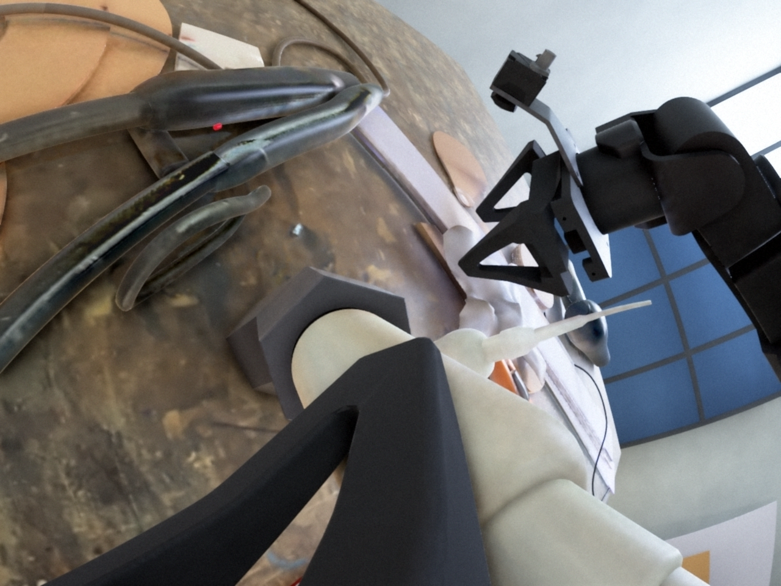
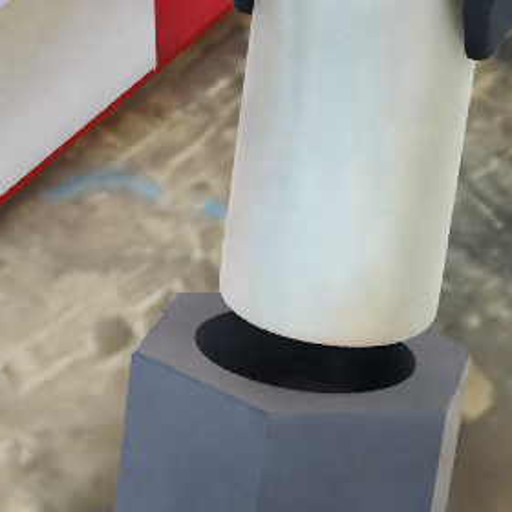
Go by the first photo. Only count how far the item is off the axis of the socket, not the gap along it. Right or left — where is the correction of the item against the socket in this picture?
Right
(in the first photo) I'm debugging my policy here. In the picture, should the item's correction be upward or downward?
Downward
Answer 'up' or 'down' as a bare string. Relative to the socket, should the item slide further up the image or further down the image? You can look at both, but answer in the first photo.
down
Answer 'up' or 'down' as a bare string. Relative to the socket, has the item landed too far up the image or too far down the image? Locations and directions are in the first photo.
up
